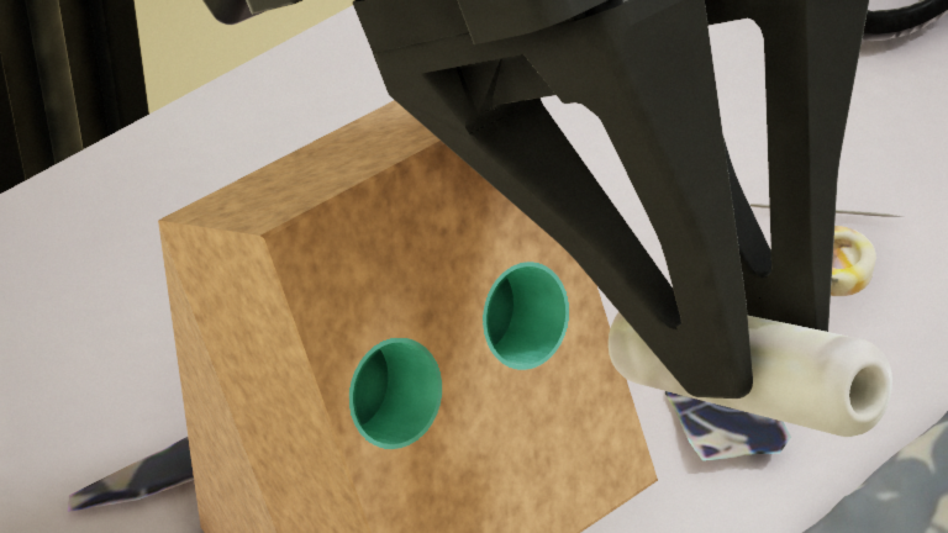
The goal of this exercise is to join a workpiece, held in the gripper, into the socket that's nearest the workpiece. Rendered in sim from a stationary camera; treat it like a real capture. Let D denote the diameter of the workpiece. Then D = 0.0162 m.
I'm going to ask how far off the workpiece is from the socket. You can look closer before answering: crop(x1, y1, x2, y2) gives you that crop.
crop(440, 20, 910, 490)
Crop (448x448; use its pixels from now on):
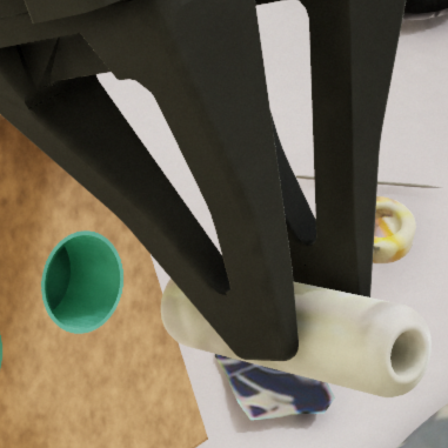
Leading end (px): [185, 302]
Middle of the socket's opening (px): [83, 282]
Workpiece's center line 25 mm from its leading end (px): [274, 323]
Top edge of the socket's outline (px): [91, 235]
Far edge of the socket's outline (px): [119, 288]
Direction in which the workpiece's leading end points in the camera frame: [-0.59, -0.13, 0.80]
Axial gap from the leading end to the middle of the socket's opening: 26.8 mm
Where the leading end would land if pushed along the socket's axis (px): [100, 287]
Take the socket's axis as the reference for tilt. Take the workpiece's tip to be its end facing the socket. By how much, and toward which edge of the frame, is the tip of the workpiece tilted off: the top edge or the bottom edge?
2° toward the top edge
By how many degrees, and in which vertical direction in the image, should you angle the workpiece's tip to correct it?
2° down
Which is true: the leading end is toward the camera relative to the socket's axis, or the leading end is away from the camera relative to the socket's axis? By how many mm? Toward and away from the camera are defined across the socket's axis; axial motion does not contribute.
4.5 mm away
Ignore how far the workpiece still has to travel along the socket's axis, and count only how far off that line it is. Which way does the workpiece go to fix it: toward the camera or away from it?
Toward the camera, 4.5 mm.
